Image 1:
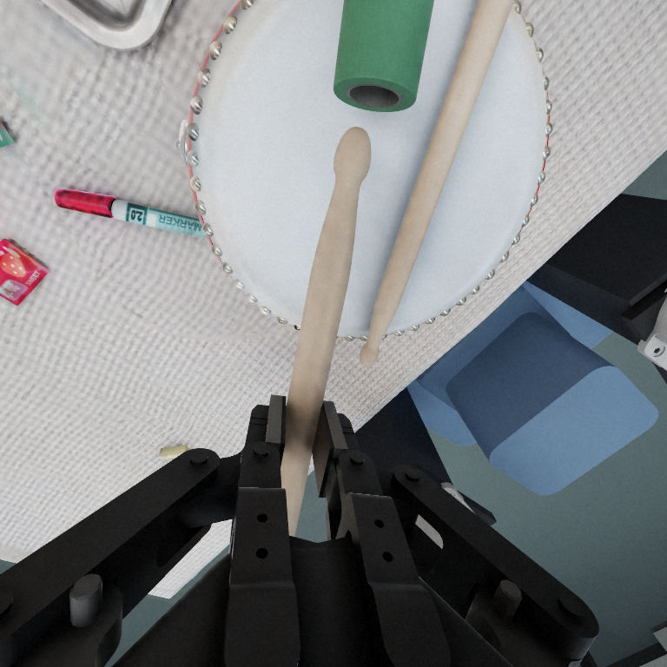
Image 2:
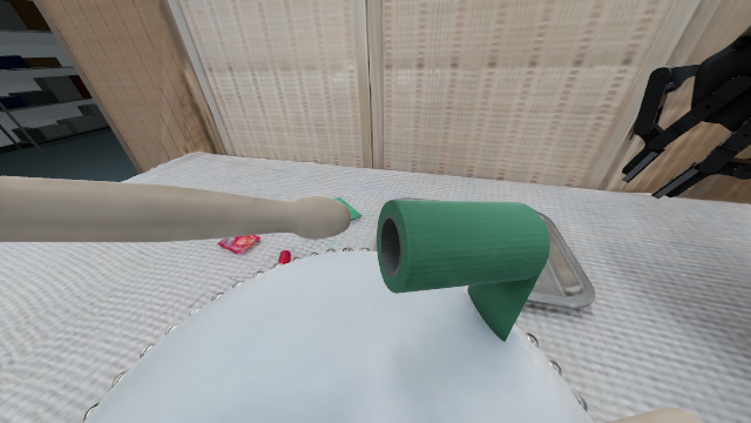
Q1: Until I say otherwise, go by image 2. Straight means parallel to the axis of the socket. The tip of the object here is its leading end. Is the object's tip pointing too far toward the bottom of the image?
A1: Yes
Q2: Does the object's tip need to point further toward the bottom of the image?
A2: No
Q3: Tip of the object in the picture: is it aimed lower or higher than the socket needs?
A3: lower
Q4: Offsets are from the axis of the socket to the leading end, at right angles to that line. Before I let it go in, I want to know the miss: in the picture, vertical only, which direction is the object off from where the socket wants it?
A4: Up
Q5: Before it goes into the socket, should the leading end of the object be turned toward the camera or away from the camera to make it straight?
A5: away
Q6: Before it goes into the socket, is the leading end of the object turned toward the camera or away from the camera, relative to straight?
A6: toward
